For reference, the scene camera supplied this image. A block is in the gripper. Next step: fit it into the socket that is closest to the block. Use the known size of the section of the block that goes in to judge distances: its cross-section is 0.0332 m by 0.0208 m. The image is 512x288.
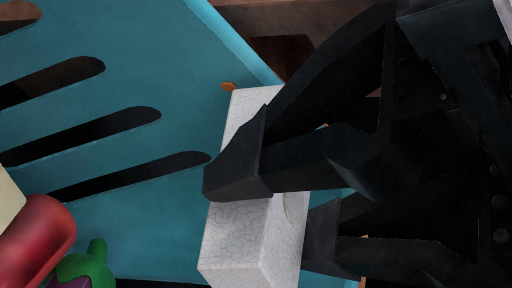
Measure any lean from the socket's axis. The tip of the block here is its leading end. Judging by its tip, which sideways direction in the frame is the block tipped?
Left
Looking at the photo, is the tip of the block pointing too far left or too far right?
It's pointing too far left.
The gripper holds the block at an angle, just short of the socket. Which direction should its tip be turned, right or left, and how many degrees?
Right, 2 degrees
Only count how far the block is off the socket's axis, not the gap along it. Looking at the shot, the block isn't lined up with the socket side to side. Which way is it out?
Left
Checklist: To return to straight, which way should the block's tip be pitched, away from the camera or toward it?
The tip should be pitched 9° toward the camera.
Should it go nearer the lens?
Yes
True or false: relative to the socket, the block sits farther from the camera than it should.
True
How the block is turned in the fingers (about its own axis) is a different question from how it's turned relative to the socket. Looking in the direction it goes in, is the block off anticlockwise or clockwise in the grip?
clockwise
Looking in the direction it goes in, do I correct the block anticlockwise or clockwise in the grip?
anticlockwise
